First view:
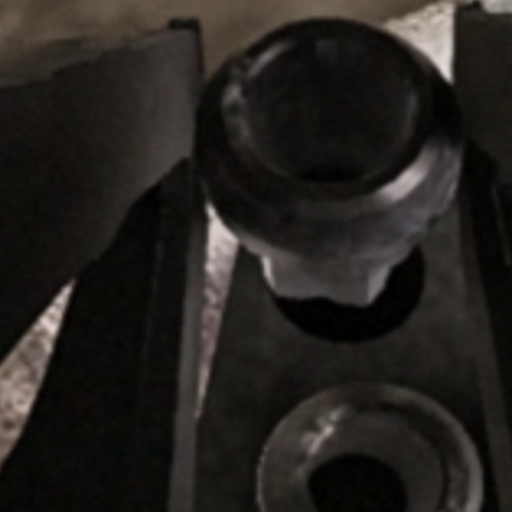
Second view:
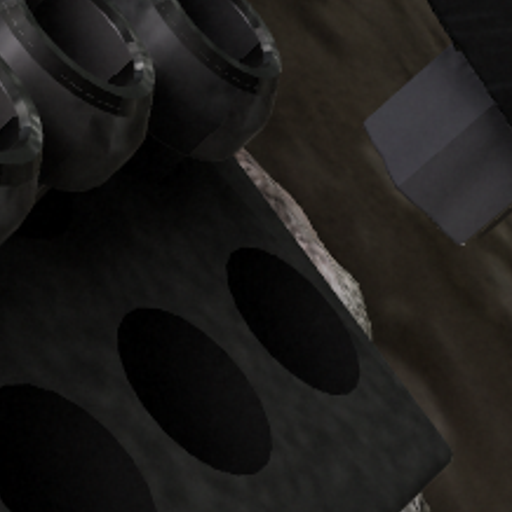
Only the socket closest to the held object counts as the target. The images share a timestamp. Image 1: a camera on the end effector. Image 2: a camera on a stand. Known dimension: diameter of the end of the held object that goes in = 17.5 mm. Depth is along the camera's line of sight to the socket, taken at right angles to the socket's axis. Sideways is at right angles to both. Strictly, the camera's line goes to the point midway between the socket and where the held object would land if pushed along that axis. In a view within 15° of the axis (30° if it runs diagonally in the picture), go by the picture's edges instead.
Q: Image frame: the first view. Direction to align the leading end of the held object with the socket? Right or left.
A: right
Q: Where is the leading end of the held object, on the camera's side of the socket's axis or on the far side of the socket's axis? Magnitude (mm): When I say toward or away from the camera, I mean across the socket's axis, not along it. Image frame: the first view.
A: camera's side, 2.9 mm
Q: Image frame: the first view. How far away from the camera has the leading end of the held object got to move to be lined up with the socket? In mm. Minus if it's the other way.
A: 2.9
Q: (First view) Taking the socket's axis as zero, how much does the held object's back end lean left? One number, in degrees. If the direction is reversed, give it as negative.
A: 4
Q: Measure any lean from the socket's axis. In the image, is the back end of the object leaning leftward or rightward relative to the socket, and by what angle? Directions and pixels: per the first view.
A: Leftward, 4°
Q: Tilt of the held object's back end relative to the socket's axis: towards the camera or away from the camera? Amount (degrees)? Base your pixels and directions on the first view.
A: towards, 2°
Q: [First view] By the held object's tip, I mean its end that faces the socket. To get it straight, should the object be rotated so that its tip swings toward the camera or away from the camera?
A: Toward the camera
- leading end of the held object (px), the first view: [330, 231]
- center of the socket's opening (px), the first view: [345, 269]
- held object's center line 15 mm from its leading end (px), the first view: [329, 173]
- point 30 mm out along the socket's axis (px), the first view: [373, 168]
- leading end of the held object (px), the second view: [422, 182]
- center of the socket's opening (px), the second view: [293, 321]
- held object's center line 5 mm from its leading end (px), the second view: [460, 150]
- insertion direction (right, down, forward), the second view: [-0.69, 0.55, 0.46]
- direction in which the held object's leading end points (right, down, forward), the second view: [-0.71, 0.58, 0.39]
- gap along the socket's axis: 18.9 mm
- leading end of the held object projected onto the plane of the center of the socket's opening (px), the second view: [289, 295]
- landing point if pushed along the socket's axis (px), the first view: [319, 286]
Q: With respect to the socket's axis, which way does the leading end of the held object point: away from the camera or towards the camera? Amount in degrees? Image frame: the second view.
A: towards, 5°
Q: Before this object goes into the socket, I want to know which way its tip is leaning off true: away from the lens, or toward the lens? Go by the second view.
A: Toward the lens
